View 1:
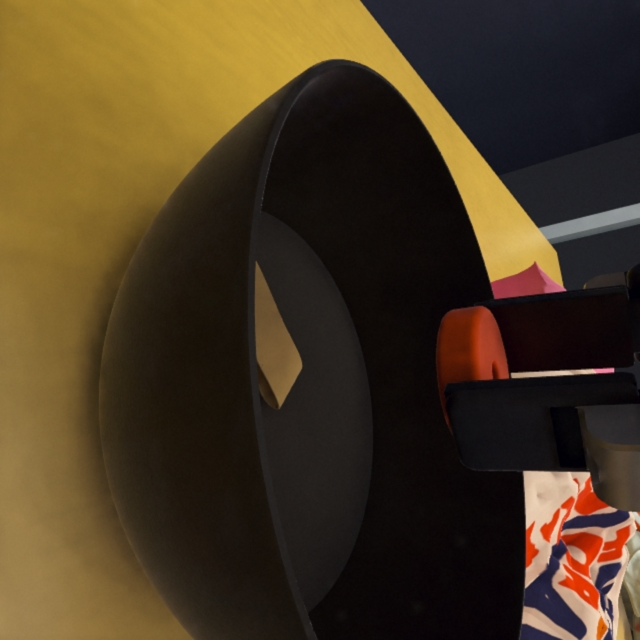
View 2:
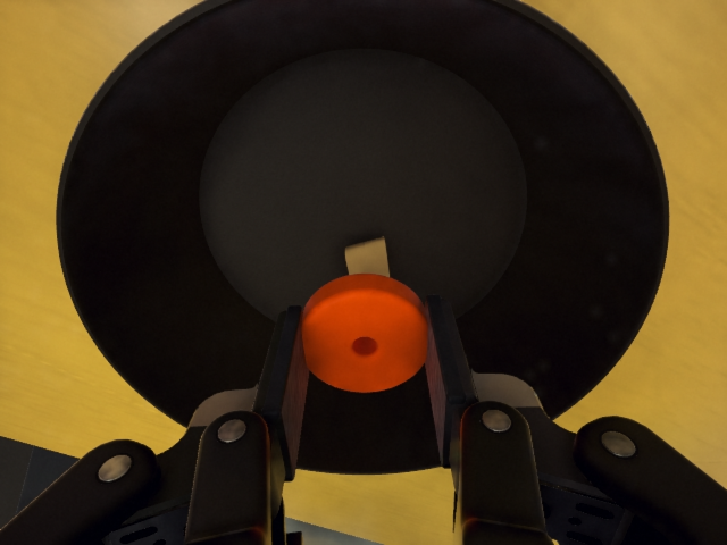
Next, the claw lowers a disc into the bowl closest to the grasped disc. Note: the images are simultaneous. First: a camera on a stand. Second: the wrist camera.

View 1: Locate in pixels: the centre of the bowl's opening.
(447, 380)

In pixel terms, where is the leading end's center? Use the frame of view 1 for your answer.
(457, 378)

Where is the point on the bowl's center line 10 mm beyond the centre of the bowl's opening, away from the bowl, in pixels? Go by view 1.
(484, 375)

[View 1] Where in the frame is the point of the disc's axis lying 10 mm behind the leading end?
(495, 375)

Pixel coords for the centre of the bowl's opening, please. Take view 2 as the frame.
(362, 316)

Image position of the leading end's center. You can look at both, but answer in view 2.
(364, 324)

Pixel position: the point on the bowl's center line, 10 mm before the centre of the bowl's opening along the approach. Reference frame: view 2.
(362, 339)

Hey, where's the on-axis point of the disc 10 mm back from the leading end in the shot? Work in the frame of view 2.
(364, 347)

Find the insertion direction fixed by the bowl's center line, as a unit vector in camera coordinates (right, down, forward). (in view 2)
[0.00, -0.56, 0.83]

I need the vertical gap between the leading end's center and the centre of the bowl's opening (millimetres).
3.0 mm

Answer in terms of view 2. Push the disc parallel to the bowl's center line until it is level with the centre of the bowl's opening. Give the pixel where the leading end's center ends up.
(364, 317)

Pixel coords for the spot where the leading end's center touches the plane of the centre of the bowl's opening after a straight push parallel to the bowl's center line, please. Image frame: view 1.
(446, 379)

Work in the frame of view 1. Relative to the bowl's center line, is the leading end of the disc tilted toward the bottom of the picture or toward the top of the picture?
Up

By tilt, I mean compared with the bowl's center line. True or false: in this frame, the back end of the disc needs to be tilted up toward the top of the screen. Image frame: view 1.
True

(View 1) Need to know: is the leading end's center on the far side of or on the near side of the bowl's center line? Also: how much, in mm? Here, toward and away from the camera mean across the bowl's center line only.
Near side, 0.7 mm

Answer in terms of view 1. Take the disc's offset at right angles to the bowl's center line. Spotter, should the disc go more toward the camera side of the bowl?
No

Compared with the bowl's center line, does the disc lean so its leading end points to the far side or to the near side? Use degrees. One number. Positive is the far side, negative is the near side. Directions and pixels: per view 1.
-1

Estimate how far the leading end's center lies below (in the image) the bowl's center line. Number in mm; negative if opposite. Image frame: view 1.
-0.1
